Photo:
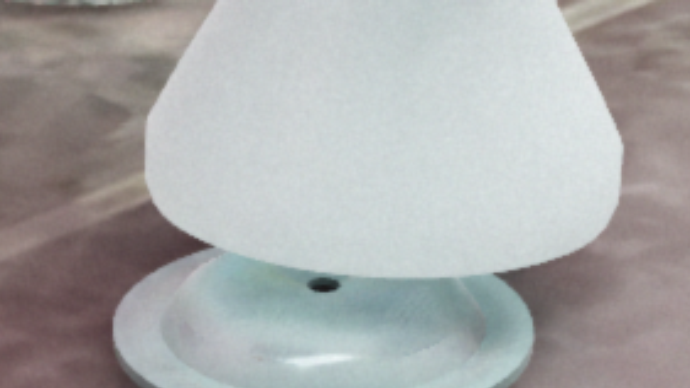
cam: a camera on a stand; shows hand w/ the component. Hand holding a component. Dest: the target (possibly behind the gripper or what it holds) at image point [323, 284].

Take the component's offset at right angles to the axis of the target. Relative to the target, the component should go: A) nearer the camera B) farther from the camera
A

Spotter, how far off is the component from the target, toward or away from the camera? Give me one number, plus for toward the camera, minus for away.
-15 mm

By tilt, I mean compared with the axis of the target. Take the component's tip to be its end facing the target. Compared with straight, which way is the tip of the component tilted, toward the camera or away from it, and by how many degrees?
Toward the camera, 5°

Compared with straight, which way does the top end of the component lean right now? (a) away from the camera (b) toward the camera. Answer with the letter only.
a

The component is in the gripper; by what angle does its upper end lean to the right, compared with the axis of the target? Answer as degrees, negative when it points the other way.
+2

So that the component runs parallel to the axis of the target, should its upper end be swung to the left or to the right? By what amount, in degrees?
2 degrees left
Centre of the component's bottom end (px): (381, 195)
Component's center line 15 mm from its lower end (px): (387, 79)
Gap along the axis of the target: 5 mm
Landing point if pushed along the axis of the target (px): (381, 231)
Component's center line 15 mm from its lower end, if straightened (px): (383, 83)
